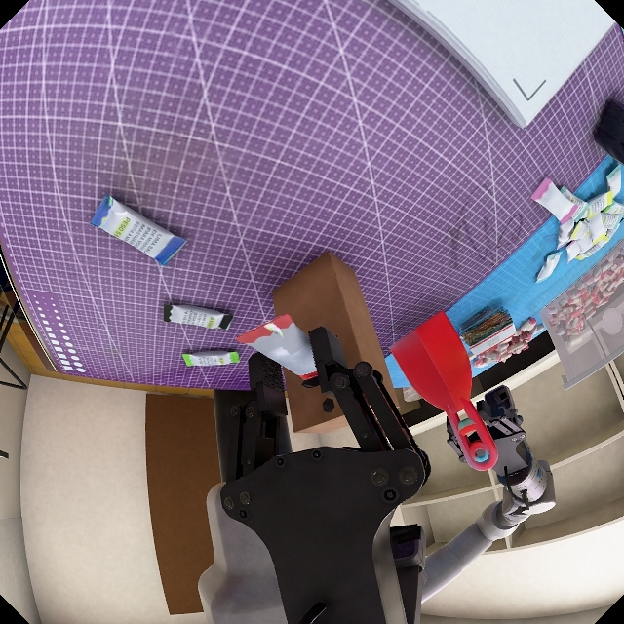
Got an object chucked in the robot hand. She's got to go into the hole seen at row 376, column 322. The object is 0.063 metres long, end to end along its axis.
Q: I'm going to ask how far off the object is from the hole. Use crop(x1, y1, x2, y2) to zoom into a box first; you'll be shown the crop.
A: crop(230, 230, 460, 460)
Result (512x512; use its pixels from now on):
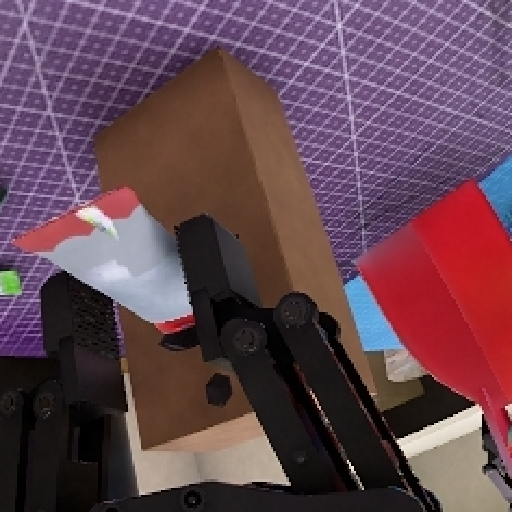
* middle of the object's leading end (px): (210, 317)
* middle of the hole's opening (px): (204, 324)
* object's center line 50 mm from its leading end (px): (101, 241)
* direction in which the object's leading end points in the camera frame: [0.47, 0.47, 0.75]
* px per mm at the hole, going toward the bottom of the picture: 3.6
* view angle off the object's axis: 32.1°
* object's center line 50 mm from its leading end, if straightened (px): (63, 276)
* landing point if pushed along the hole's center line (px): (226, 322)

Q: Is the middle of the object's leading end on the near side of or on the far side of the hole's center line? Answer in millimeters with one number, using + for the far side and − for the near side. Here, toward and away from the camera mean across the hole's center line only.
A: -7

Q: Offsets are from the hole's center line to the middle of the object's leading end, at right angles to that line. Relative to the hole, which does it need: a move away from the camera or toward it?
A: away

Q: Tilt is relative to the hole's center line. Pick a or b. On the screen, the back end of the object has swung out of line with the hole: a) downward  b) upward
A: b

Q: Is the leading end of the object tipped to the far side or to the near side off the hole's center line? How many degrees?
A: far side, 8.5°

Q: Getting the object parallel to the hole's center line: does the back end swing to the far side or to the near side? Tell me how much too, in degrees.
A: far side, 8.5°

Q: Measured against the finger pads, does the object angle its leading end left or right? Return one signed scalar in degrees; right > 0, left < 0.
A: 0.3
